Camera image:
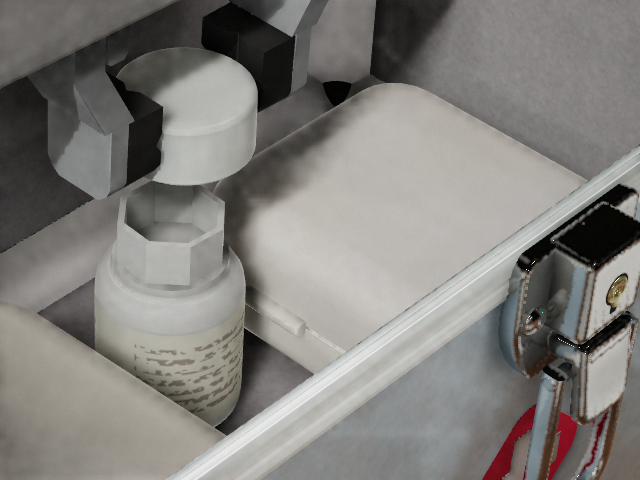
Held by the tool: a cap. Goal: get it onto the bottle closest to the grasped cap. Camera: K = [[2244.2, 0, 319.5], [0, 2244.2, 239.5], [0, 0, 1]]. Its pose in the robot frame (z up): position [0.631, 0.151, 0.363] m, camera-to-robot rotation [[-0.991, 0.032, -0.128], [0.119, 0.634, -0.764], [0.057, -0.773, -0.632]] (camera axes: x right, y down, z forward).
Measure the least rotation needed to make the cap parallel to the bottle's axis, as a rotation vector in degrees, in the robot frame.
[0, 0, 0]
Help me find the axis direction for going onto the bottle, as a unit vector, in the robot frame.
[0.00, 0.00, -1.00]
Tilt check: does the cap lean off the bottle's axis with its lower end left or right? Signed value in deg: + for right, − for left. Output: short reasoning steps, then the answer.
Lower end at [184, 142]
10 mm back along its center line: [184, 103]
If it were straight, that would be at [185, 103]
The difference has a component of 0.3 px left
At about 4.91 px/mm, that's 0.3 / 4.91 = 0.1 mm
Its rear end leans asin(0.1 / 10) = 1° that way, so its lower end points right
Answer: 1
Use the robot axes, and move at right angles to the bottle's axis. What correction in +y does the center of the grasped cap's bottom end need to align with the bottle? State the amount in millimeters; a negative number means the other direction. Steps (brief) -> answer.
Move right ≈ -2.4 mm, along [-1.00, 0.08, 0.00]
Move away from the camera ≈ 5.2 mm, along [-0.08, -1.00, 0.00]
y: -2.4 × 0.08 + 5.2 × -1.0 = -5.4 mm
Answer: -5.4
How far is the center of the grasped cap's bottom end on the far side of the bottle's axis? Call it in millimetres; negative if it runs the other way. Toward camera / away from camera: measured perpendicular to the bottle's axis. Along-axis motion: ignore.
-5.2
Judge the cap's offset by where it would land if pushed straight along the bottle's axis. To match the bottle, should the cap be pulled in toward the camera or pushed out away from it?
Pushed out
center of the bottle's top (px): [171, 213]
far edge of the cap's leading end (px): [185, 100]
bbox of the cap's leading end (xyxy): [112, 100, 255, 186]
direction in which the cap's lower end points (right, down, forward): [-0.05, 0.77, 0.63]
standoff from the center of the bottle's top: 22.9 mm
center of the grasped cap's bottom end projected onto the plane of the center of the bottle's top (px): [182, 228]
